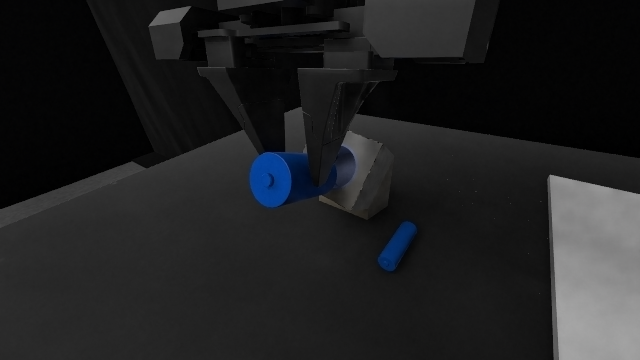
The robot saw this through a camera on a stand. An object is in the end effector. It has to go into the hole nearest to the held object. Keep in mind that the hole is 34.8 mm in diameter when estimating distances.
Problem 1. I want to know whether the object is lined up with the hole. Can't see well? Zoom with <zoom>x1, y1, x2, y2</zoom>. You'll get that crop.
<zoom>220, 100, 380, 260</zoom>
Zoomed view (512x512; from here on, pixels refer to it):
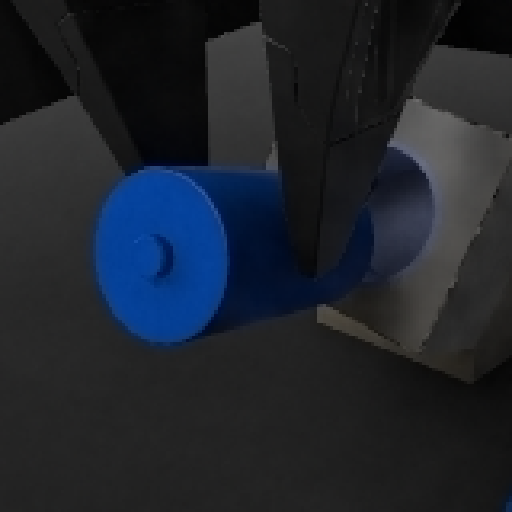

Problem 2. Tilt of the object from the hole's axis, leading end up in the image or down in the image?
Up

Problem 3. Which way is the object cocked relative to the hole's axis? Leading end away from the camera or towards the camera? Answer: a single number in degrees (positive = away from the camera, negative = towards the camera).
-3

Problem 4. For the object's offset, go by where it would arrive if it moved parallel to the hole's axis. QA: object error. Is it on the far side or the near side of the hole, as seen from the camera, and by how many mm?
Far side, 8.3 mm

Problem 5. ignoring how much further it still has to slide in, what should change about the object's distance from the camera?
make it closer
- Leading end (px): [316, 238]
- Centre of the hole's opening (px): [367, 212]
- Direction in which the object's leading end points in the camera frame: [0.50, -0.08, 0.86]
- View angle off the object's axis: 31 degrees
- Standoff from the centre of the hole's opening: 8.2 mm
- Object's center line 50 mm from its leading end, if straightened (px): [204, 215]
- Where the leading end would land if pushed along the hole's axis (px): [329, 241]
